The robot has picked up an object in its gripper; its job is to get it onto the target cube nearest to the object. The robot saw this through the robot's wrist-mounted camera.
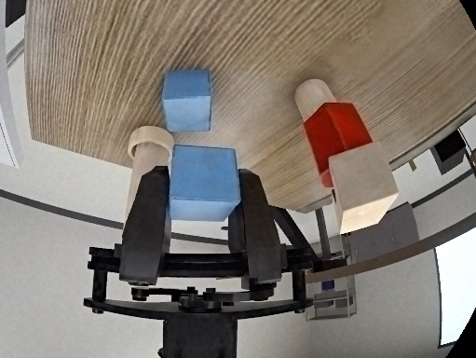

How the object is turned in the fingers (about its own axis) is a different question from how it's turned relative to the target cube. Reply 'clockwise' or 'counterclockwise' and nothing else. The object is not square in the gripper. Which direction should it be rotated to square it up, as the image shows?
counterclockwise
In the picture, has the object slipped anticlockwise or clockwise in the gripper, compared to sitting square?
clockwise
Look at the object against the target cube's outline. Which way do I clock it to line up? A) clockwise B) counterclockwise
B
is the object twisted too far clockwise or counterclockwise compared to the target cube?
clockwise
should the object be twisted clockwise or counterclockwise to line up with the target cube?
counterclockwise
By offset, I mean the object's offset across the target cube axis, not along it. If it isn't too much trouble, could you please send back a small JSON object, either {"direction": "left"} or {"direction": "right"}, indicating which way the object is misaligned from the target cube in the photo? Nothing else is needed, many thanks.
{"direction": "right"}
